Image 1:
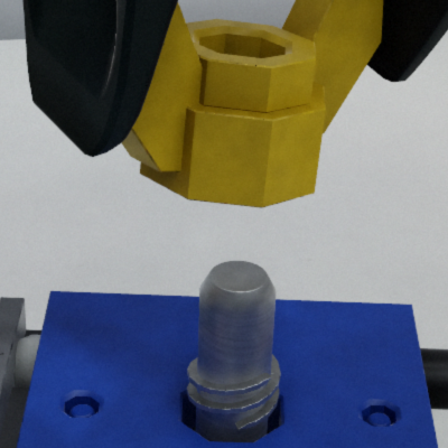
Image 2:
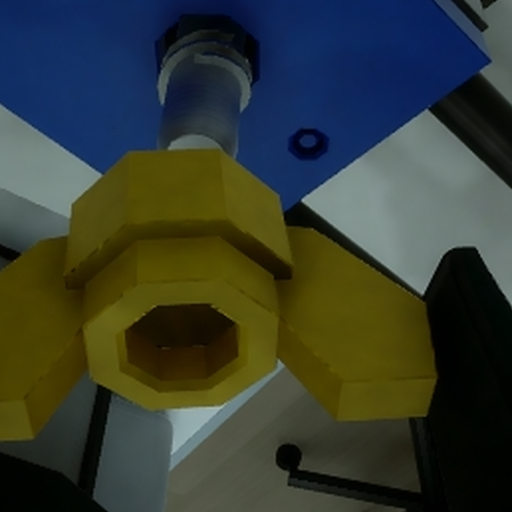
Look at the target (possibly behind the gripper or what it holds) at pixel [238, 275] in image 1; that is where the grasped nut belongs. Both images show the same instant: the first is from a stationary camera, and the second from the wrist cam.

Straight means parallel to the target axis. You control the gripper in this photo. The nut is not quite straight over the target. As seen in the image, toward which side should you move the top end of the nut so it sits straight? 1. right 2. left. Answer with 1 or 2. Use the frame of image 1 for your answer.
2
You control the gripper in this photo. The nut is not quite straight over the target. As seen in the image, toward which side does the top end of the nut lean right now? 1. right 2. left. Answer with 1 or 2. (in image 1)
1
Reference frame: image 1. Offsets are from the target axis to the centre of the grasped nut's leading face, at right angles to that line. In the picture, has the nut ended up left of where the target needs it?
Yes
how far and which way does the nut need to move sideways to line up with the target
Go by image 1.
2.9 mm right
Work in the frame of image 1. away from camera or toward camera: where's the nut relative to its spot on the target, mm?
away from camera, 1.4 mm
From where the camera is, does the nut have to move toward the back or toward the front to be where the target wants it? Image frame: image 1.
front
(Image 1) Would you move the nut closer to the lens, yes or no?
Yes
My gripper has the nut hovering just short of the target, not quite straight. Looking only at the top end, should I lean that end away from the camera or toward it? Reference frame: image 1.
Toward the camera.
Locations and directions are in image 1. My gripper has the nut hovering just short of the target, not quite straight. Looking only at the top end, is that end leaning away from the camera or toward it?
Away from the camera.
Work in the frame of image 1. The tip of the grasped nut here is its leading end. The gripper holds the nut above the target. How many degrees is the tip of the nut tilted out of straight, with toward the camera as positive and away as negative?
+7°
